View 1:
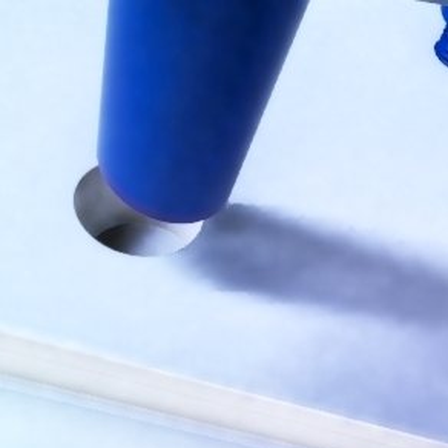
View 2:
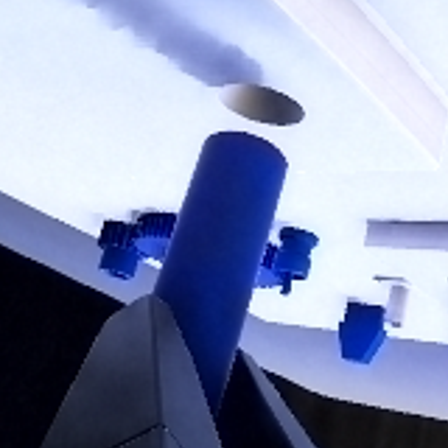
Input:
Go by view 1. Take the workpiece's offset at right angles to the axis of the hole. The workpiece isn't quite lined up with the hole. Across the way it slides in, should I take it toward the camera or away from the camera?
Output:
away
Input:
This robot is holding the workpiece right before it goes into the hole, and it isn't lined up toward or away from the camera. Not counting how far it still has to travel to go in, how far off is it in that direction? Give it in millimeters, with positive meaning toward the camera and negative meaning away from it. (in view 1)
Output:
+4.5 mm
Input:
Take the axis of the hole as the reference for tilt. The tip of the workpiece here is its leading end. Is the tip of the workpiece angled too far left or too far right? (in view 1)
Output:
Too far left
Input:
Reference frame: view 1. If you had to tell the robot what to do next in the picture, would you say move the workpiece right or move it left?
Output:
I'd say move it left.
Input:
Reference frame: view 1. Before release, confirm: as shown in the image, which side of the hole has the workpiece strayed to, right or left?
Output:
Right
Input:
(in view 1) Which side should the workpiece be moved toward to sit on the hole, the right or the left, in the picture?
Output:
left
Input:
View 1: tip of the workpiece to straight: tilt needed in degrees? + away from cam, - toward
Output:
-8°
